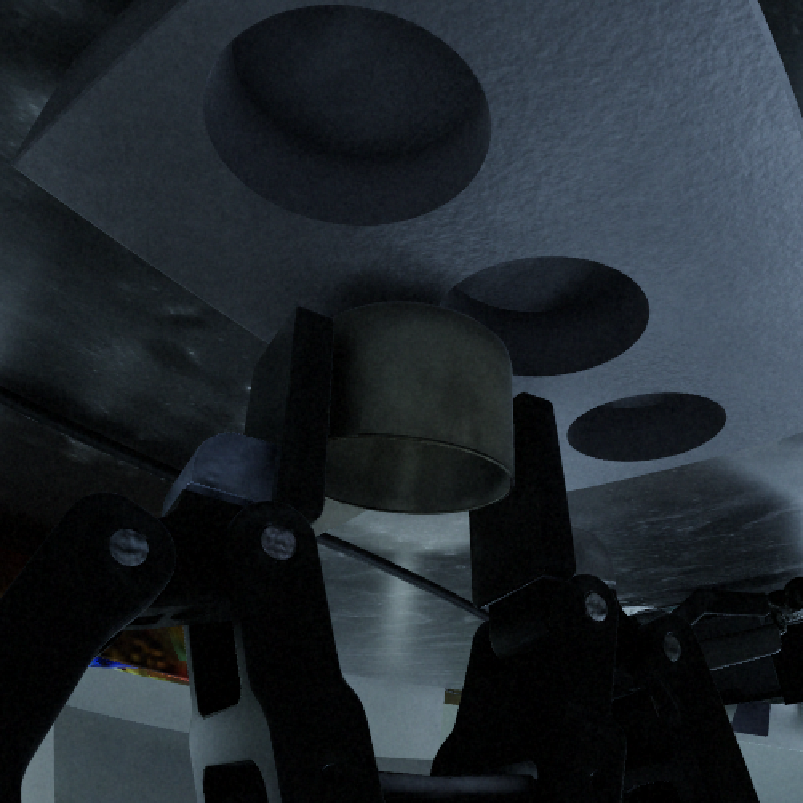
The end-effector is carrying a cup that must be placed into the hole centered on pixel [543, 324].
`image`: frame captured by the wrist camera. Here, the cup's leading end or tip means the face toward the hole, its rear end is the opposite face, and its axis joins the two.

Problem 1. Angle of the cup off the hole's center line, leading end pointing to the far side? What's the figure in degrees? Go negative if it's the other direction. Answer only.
-1
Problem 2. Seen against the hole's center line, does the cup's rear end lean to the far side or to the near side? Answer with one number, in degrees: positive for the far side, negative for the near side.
1
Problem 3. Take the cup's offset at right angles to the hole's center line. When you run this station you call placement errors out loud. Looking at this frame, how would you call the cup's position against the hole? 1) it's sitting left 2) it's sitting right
1
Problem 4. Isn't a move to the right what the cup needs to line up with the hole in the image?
Yes
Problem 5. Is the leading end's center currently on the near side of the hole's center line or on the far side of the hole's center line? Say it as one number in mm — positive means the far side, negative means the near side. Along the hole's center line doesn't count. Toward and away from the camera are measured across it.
2.8
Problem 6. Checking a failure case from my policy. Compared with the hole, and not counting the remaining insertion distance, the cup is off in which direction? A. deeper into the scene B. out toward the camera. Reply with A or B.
A
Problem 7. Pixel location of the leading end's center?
[409, 348]
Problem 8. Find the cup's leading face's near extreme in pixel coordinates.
[402, 295]
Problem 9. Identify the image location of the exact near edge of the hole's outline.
[553, 256]
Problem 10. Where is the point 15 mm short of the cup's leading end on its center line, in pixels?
[403, 417]
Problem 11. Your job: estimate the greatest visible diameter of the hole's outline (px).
214 px
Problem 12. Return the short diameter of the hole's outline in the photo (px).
119 px
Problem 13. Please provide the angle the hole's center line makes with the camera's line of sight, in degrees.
57°
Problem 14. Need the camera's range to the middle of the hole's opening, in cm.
13.8 cm
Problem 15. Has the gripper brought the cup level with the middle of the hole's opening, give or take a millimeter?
no
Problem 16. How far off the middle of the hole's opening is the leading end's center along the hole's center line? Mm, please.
4.2 mm
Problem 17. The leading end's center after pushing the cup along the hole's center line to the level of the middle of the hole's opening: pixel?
[411, 329]
